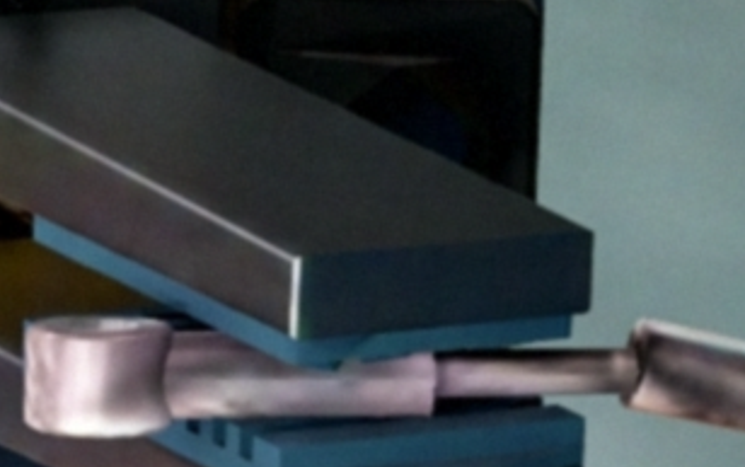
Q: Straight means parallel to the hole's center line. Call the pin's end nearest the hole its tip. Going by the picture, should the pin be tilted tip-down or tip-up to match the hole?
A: tip-down
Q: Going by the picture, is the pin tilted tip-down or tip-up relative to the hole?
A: tip-up
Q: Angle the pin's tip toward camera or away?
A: away
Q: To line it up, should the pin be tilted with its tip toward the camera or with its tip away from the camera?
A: Tilt it 3.1° with its tip away from the camera.
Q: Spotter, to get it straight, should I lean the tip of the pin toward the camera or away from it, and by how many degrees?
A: Away from the camera, 3.1°
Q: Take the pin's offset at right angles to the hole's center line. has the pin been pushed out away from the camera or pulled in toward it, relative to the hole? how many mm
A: pulled in toward the camera, 3.6 mm
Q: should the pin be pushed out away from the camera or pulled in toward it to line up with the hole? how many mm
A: pushed out away from the camera, 3.6 mm
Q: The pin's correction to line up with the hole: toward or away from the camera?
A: Away
